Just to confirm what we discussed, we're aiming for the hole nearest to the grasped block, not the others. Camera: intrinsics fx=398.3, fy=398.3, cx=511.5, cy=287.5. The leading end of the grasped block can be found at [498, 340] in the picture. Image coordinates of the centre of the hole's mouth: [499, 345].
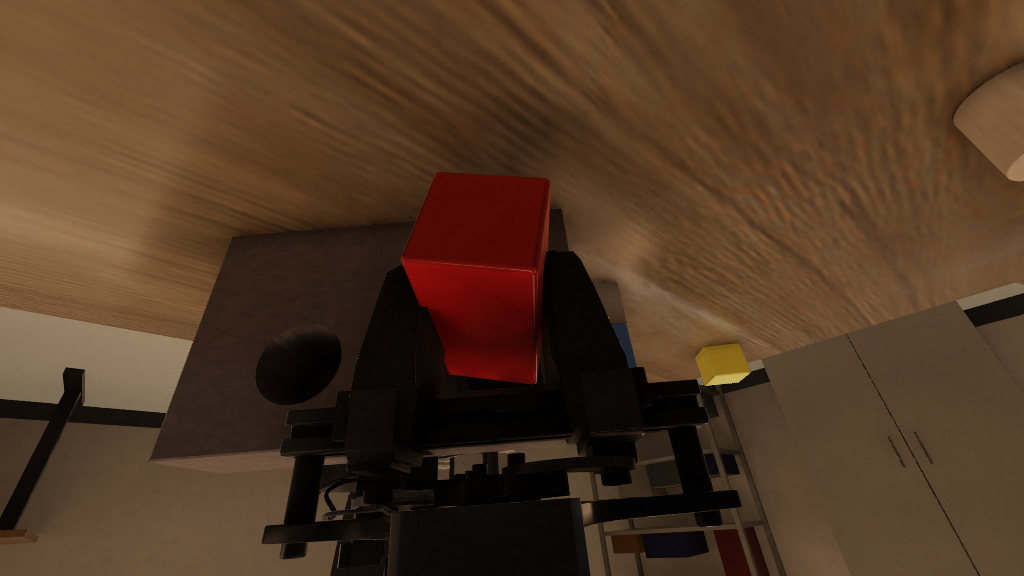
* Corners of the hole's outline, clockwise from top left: [456, 311], [537, 304], [546, 384], [456, 391]
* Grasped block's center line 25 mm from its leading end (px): [492, 301]
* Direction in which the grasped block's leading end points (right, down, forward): [0.05, 0.59, 0.81]
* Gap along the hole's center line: 6.0 mm
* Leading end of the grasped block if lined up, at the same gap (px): [498, 339]
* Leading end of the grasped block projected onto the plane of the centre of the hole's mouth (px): [500, 347]
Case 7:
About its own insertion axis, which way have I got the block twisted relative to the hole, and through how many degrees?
Clockwise, through 12 degrees.
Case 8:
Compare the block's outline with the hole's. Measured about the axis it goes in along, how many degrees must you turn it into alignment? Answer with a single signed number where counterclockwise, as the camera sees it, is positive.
+12 degrees
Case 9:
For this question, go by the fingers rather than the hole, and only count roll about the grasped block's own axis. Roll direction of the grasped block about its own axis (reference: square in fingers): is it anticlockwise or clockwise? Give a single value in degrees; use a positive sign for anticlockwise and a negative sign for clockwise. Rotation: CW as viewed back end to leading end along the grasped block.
-12
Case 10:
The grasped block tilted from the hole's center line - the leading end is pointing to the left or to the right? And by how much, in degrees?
Left, 1°
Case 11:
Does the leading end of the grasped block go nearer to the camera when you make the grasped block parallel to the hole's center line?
No
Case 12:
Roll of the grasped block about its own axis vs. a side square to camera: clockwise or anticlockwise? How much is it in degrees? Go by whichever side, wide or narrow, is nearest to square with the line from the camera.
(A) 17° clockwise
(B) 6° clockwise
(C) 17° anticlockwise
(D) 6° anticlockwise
A
